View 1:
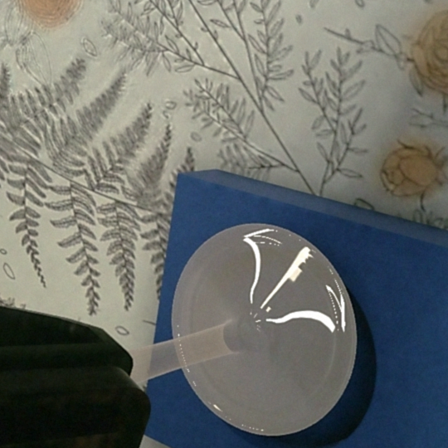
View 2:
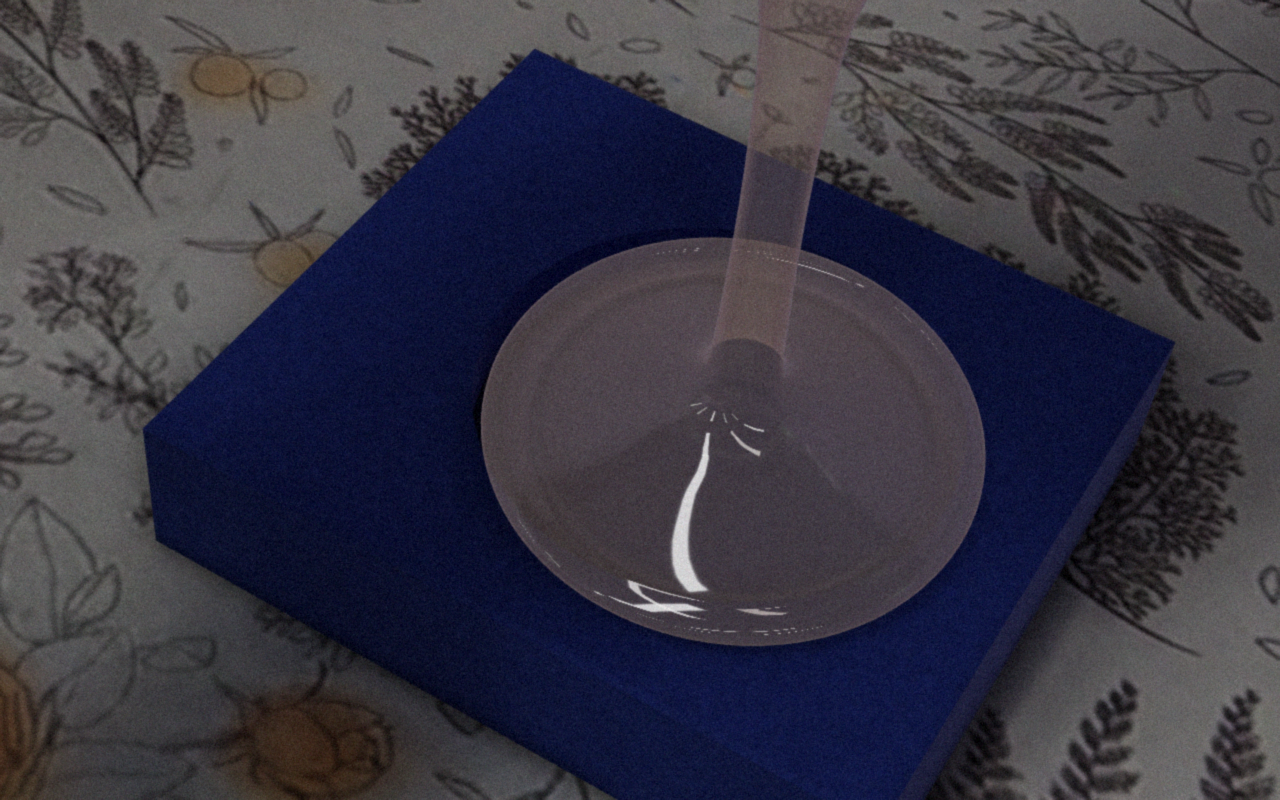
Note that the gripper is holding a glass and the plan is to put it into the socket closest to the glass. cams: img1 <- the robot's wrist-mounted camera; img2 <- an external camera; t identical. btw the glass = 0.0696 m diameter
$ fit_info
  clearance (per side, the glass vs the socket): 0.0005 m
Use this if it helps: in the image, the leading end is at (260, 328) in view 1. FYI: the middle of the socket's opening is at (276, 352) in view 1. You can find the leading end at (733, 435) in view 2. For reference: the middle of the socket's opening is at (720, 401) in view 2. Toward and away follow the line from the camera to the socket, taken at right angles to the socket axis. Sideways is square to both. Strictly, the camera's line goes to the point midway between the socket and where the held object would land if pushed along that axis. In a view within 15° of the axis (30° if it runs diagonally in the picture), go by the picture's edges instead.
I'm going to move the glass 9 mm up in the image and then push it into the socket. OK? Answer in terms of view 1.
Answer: Not yet. That move goes the wrong way. Tilt the glass's back end 3 deg down in the image, pivoting on its leading end. Shift the glass 9 mm down in the image. Then push it straight in.
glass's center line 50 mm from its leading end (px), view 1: (170, 355)
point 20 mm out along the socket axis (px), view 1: (245, 367)
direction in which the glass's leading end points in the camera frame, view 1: [0.55, -0.05, 0.83]
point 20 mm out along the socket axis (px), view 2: (737, 303)
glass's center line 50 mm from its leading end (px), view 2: (776, 185)
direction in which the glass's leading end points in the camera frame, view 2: [-0.07, 0.62, 0.78]
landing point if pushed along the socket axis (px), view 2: (730, 451)
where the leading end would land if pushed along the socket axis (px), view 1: (265, 326)

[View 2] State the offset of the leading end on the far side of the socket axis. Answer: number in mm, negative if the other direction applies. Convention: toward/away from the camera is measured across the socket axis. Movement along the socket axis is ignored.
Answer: -9

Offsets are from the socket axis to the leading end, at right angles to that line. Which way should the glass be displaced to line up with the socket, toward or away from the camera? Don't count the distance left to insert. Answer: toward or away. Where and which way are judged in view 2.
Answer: away

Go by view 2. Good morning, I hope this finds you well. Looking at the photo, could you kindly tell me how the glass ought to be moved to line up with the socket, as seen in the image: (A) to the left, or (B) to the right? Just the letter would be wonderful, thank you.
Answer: A

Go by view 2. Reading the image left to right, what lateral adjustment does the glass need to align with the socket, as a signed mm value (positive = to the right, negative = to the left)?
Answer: -3 mm

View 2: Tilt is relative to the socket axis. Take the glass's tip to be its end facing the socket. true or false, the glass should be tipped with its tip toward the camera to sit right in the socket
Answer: true

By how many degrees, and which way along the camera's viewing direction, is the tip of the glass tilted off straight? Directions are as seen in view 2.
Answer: 4° away from the camera
